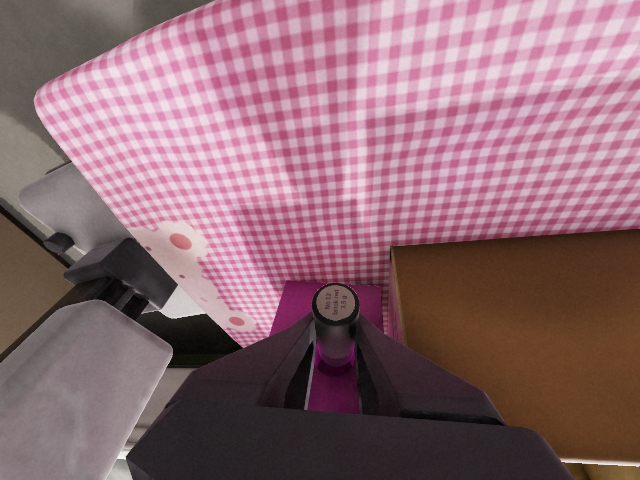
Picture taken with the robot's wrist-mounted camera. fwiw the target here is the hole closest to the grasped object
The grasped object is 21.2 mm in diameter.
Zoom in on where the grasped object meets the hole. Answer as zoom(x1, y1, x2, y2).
zoom(260, 270, 420, 430)
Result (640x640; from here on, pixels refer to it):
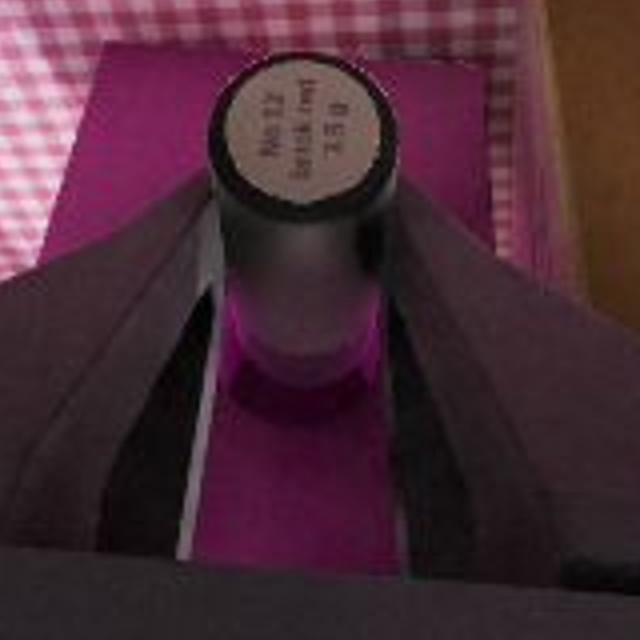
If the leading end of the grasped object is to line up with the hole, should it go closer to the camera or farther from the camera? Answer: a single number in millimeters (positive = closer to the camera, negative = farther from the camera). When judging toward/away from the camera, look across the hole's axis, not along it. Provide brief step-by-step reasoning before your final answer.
Leading end at (304, 309), hole at (295, 336)
Gap along the axis ≈ 9.1 mm
Pushed straight in, it lands at (305, 337)
Its miss has a component of 1.2 px closer to the camera
Scale that way ≈ 6.51 px/mm
Offset = 1.2 / 6.51 = 0.2 mm
=> -0.2
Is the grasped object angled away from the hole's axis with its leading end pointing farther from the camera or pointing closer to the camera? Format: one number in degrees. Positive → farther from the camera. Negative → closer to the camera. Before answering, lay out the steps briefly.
Leading end at (304, 309)
50 mm back along its center line: (302, 142)
If it were straight, that would be at (295, 102)
The difference has a component of 39.3 px closer to the camera
At about 7.38 px/mm, that's 39.3 / 7.38 = 5.3 mm
Its rear end leans asin(5.3 / 50) = 6° that way, so its leading end points farther from the camera
=> 6
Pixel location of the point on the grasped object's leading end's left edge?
(233, 311)
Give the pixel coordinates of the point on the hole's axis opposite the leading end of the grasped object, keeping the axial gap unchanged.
(293, 308)
